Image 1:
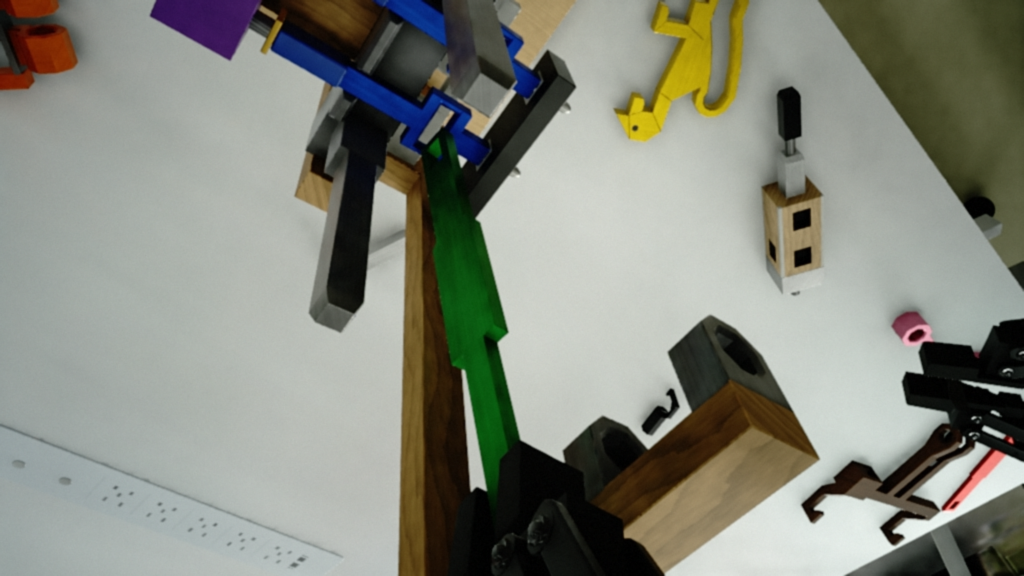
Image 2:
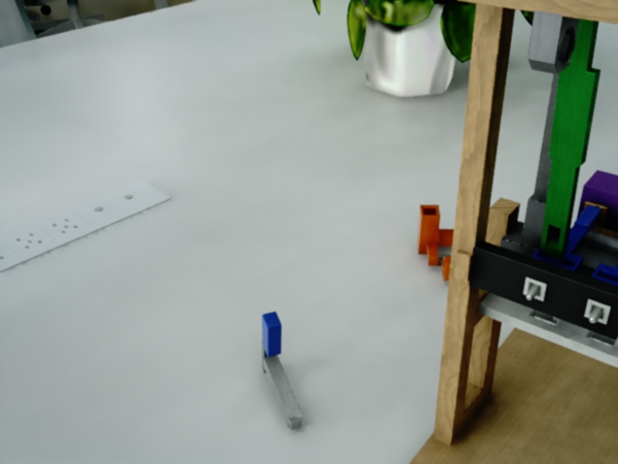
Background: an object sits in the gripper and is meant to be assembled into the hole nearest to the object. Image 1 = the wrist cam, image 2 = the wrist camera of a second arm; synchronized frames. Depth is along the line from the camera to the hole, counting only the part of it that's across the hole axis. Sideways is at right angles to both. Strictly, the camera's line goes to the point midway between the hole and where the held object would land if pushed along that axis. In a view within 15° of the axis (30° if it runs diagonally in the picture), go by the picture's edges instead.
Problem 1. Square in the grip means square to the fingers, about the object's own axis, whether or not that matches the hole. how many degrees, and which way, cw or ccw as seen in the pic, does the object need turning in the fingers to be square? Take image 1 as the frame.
7° ccw
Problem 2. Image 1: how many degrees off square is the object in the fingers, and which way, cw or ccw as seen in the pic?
7° cw
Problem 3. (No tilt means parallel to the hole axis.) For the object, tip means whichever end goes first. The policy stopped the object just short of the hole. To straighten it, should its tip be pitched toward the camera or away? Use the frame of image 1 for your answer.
Its tip should be pitched away from the camera.
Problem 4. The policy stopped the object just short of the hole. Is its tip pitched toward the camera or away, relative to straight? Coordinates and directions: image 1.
Its tip is pitched toward the camera.
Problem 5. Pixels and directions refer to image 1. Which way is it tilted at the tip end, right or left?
left
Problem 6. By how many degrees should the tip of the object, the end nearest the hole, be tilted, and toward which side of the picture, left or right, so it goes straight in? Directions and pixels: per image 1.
5° to the right
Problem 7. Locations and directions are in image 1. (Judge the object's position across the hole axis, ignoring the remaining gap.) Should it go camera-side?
Yes.
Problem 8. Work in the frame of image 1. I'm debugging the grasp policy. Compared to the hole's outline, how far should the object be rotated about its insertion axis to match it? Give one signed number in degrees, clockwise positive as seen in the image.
-7°
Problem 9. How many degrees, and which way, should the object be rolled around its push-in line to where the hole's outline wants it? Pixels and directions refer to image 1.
7° counterclockwise.
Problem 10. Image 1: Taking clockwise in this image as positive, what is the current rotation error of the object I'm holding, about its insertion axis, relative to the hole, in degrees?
+7°
